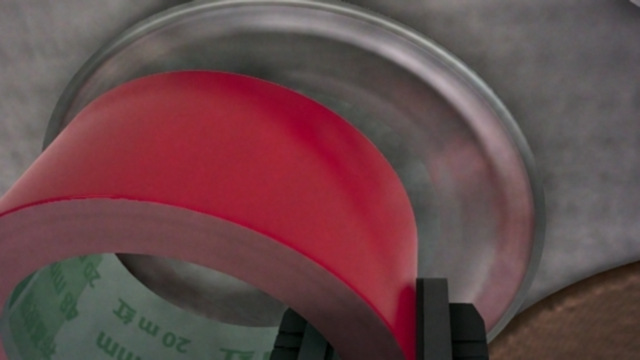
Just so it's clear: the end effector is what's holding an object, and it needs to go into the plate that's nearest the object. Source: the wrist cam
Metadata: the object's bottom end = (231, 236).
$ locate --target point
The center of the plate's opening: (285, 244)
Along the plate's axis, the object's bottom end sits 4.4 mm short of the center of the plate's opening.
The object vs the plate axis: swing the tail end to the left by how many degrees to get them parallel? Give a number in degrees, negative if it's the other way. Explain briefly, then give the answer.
Leading end at (231, 236)
30 mm back along its center line: (199, 322)
If it were straight, that would be at (202, 317)
The difference has a component of 1.6 px to the left
At about 4.29 px/mm, that's 1.6 / 4.29 = 0.4 mm
Its tail end leans asin(0.4 / 30) = 1° that way, so its leading end points to the right
So: -1

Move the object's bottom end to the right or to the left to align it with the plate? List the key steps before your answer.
Leading end at (231, 236), plate at (285, 244)
Gap along the axis ≈ 4.4 mm
Pushed straight in, it lands at (235, 227)
Its miss has a component of 53.1 px to the left
Scale that way ≈ 3.53 px/mm
Offset = 53.1 / 3.53 = 15.0 mm
So: right

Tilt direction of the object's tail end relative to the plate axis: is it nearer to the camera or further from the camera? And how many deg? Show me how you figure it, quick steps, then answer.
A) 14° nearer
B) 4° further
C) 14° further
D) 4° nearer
Leading end at (231, 236)
30 mm back along its center line: (199, 322)
If it were straight, that would be at (202, 317)
The difference has a component of 6.4 px further from the camera
At about 2.89 px/mm, that's 6.4 / 2.89 = 2.2 mm
Its tail end leans asin(2.2 / 30) = 4° that way, so its leading end points nearer to the camera
So: B

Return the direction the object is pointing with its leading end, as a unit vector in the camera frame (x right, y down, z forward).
[0.14, -0.60, 0.79]

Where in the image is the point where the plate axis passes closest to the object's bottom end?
(282, 254)
